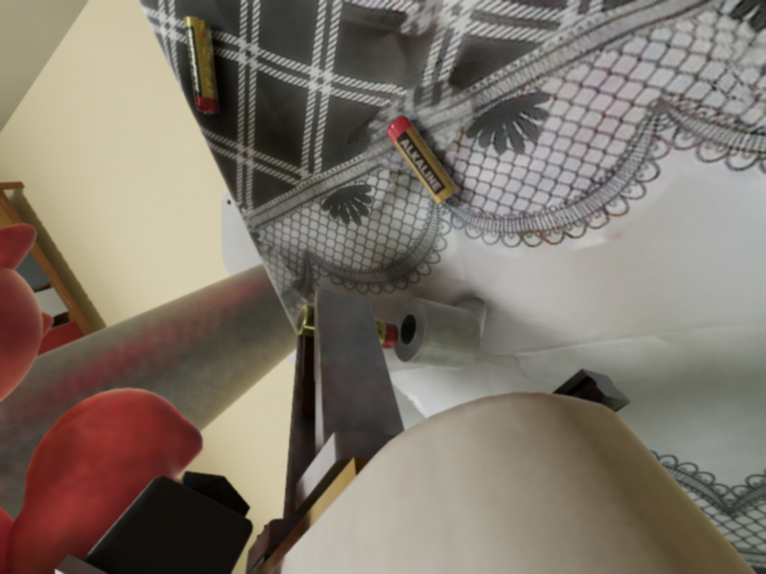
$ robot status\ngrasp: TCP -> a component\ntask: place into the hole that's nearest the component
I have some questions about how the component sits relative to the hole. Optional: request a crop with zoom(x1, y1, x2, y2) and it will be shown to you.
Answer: zoom(360, 290, 460, 390)
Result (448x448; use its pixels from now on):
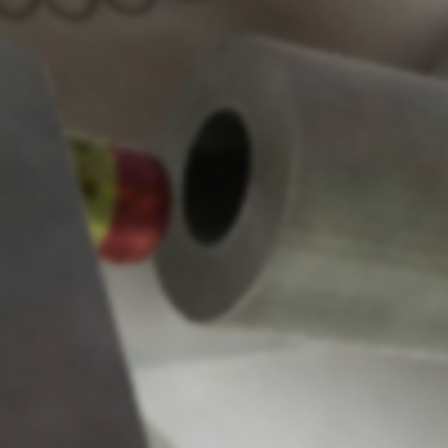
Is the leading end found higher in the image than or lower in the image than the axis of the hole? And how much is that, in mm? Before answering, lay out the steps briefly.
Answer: Leading end at (154, 212), hole at (215, 176)
Gap along the axis ≈ 6.8 mm
Pushed straight in, it lands at (205, 221)
Its miss has a component of 45.8 px down in the image
Scale that way ≈ 8.5 px/mm
Offset = 45.8 / 8.5 = 5.4 mm
So: Lower, 5.4 mm
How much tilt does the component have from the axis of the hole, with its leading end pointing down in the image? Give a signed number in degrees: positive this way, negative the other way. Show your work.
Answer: Leading end at (154, 212)
10 mm back along its center line: (80, 197)
If it were straight, that would be at (76, 198)
The difference has a component of 1.4 px up in the image
At about 8.88 px/mm, that's 1.4 / 8.88 = 0.2 mm
Its tail end leans asin(0.2 / 10) = 1° that way, so its leading end points down in the image
So: +1
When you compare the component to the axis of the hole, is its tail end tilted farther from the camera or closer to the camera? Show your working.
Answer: If it were straight, the component would be seen about 64° from end-on
It's seen about 59° from end-on
Its tail end leans 64 - 59 = 5° closer to the camera, so its leading end points farther from the camera
So: Closer
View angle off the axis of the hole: 62°
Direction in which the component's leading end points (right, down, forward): [0.86, 0.24, 0.46]
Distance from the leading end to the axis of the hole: 5.4 mm
